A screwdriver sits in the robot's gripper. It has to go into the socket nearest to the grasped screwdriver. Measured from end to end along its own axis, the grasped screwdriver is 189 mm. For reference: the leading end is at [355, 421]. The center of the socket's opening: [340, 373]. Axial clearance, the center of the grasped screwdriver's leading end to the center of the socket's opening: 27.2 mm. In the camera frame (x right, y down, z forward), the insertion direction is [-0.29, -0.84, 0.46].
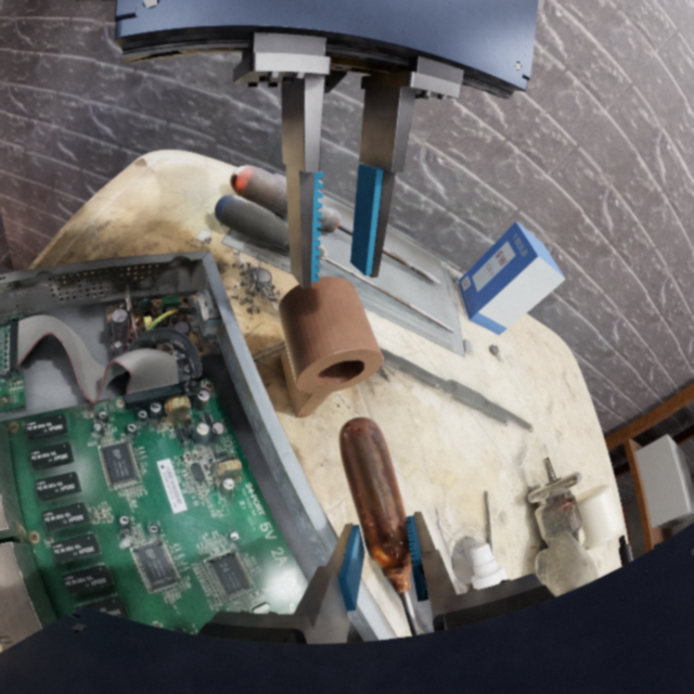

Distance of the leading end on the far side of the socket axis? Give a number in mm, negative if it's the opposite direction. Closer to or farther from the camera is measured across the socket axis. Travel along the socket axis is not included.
+5.2
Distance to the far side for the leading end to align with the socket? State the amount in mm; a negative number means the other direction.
-5.2
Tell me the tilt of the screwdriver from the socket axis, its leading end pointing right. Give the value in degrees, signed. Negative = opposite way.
+2.6
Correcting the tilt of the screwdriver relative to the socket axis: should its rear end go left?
No
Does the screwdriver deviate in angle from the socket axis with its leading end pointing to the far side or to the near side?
Far side
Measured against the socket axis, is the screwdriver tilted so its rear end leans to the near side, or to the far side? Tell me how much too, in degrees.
12.2 degrees to the near side
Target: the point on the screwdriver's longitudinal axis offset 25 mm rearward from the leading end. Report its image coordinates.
[367, 463]
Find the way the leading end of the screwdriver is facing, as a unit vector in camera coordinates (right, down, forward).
[-0.22, -0.74, 0.64]
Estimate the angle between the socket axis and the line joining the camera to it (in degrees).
66.4
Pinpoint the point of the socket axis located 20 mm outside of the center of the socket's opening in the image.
[351, 406]
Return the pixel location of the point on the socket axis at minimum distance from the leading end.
[355, 418]
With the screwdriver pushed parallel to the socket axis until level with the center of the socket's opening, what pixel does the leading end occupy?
[340, 377]
